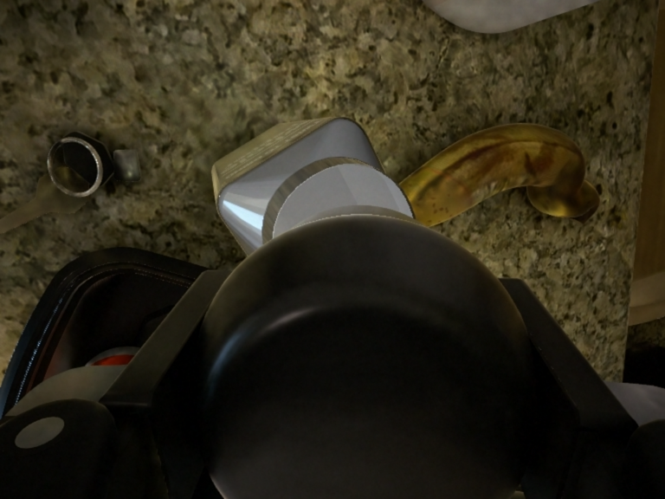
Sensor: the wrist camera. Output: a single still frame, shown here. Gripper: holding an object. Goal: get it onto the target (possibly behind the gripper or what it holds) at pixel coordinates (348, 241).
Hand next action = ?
Tilt the object's rear end 20° right, pivoting on its leading end. Move the object 5.1 mm right and 9.4 mm toward the top of the picture. Then guide it straight on.

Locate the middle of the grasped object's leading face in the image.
[358, 307]

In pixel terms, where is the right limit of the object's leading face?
[465, 310]

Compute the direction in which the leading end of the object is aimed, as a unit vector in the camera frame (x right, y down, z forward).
[0.06, -0.28, 0.96]

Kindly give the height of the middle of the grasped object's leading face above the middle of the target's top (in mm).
22.5 mm

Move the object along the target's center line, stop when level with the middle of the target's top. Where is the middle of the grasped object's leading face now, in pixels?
[330, 275]

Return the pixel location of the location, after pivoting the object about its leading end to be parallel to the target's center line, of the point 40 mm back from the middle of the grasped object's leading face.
[461, 424]

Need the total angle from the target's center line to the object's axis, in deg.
20°
